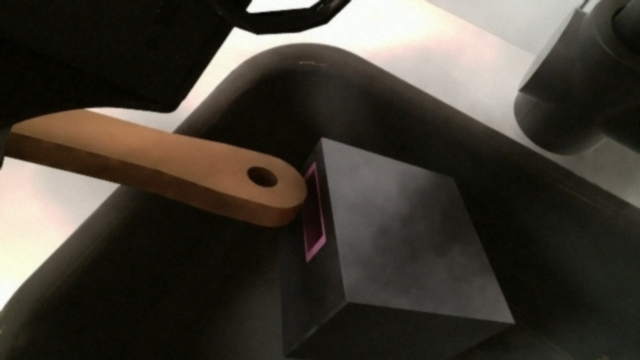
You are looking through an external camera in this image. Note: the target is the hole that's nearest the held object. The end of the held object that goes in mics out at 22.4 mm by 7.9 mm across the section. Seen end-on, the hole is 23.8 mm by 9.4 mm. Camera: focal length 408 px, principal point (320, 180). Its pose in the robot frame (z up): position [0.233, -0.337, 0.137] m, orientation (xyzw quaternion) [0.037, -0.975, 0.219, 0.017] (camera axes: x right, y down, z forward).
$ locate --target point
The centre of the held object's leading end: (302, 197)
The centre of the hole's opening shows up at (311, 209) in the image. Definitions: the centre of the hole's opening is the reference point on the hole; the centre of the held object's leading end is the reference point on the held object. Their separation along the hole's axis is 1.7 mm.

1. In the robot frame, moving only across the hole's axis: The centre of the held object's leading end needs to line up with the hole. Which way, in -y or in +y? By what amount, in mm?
+y, 4.1 mm
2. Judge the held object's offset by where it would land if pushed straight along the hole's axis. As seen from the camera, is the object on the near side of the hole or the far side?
far
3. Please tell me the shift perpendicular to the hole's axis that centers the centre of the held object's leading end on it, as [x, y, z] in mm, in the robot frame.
[-1.3, 4.1, 2.7]
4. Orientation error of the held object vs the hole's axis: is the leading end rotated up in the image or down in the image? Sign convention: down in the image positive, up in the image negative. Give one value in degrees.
+1
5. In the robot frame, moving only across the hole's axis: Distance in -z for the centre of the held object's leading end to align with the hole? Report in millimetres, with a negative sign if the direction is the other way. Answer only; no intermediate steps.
-2.7
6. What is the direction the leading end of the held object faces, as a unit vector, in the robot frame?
[-0.93, 0.02, -0.37]
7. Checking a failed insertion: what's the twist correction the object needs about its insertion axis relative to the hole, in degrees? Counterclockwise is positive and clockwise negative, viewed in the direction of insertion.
-8°
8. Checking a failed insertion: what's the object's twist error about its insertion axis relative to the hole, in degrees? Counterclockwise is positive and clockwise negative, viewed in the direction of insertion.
8°
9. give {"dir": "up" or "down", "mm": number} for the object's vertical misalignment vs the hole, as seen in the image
{"dir": "up", "mm": 2.6}
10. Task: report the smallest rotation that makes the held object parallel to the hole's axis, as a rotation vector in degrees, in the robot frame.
[-1, -3, 2]
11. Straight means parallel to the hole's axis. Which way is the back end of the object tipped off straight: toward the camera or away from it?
The back end is tipped away from the camera.
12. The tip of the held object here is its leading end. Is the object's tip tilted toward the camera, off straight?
Yes.
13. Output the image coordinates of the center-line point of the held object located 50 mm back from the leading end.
(119, 151)
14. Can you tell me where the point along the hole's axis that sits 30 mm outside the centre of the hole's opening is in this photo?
(206, 185)
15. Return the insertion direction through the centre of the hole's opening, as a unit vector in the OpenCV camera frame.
[0.89, 0.23, 0.40]
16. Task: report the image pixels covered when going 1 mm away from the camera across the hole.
1.4
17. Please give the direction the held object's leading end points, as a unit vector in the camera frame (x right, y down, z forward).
[0.91, 0.25, 0.34]
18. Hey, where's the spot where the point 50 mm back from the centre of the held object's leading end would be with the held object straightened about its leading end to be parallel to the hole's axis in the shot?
(117, 153)
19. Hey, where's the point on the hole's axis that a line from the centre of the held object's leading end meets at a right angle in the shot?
(305, 208)
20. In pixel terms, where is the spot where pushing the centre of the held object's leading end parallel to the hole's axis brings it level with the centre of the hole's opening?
(307, 199)
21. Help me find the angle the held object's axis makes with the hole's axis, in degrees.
4°
